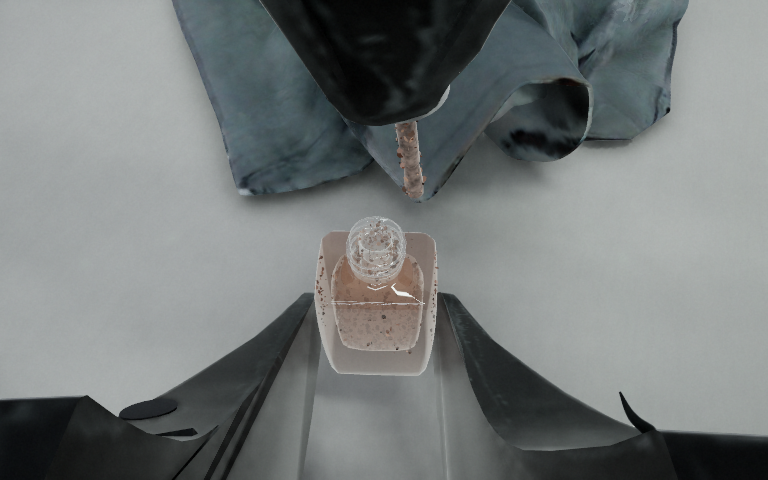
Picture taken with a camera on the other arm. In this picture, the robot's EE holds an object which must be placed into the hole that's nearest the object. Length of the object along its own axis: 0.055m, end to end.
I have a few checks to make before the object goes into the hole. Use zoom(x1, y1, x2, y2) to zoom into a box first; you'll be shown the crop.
zoom(300, 30, 530, 260)
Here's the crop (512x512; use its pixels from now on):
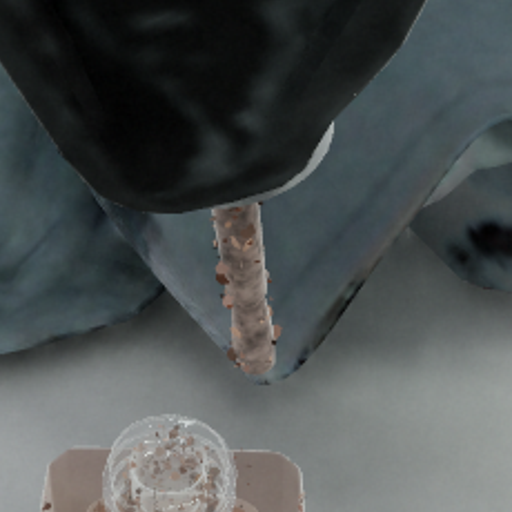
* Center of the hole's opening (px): (168, 460)
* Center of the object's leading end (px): (253, 363)
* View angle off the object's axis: 39.3°
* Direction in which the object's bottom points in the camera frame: [0.13, 0.56, 0.82]
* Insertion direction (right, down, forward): [-0.01, 0.58, 0.81]
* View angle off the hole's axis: 36.1°
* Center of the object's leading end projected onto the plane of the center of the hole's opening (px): (249, 416)
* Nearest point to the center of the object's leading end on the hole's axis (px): (168, 408)
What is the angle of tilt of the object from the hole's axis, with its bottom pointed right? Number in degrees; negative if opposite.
7.9
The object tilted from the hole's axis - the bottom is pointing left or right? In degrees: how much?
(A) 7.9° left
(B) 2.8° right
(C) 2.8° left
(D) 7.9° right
D
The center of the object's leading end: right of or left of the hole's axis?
Right
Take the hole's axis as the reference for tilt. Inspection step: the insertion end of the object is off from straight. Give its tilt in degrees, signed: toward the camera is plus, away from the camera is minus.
-1.7°
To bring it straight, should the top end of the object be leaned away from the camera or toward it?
Lean it 1.7 degrees away from the camera.
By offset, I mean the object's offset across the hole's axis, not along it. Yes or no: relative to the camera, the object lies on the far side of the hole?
Yes
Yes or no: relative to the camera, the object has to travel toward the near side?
Yes
